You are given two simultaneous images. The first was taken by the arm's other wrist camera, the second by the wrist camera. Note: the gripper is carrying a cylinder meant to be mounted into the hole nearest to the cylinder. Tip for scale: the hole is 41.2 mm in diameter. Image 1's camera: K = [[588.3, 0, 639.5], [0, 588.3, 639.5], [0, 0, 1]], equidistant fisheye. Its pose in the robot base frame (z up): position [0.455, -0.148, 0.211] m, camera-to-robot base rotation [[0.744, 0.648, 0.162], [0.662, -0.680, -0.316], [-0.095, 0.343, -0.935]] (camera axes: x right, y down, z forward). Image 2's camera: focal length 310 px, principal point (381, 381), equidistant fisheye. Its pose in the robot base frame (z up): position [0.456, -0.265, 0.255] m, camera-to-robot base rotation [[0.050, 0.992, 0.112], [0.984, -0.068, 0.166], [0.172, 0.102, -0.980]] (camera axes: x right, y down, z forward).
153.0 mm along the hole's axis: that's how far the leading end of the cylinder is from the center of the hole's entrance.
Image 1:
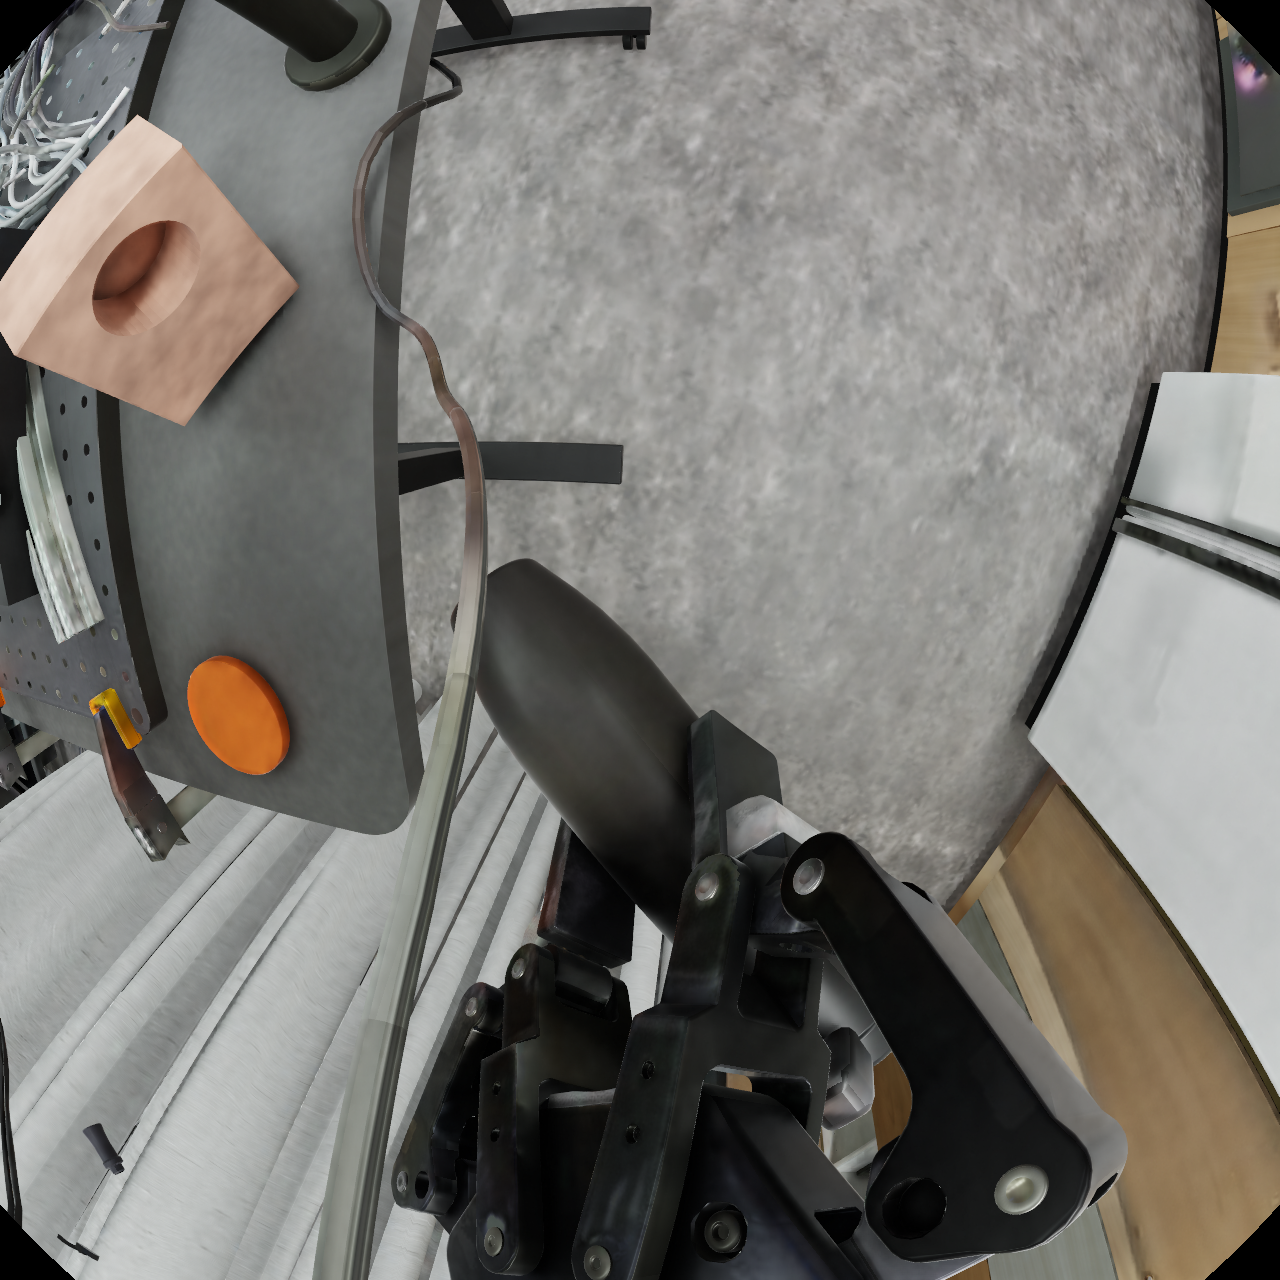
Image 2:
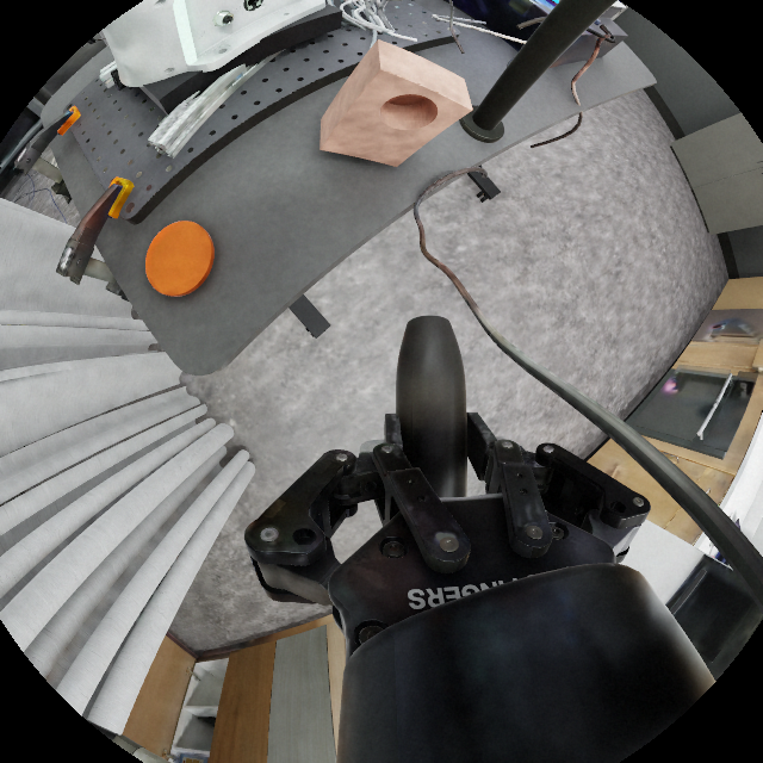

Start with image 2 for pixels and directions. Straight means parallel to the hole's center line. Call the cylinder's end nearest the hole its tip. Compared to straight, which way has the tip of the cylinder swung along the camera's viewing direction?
Away from the camera
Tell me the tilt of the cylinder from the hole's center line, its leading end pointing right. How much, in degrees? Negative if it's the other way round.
+1
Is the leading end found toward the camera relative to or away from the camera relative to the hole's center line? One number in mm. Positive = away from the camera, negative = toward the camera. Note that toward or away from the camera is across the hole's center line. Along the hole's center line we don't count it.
+1.8
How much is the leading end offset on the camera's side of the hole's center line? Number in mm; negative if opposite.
-1.8
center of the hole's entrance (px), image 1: (147, 279)
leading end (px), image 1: (490, 588)
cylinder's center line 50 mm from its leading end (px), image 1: (620, 757)
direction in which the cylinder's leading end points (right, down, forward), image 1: [-0.62, -0.78, 0.06]
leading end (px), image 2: (428, 321)
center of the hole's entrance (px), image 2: (408, 113)
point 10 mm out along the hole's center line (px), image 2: (409, 122)
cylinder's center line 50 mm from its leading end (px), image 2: (430, 407)
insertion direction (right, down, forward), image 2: [-0.05, -0.99, -0.11]
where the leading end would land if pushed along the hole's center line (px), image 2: (409, 114)
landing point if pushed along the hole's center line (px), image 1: (153, 276)
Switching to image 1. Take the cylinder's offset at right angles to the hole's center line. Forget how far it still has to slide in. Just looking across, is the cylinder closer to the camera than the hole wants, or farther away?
farther away
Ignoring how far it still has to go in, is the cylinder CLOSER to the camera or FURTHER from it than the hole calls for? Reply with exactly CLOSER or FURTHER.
FURTHER
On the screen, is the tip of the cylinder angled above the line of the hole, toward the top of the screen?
Yes
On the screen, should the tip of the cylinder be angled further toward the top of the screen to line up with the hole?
No
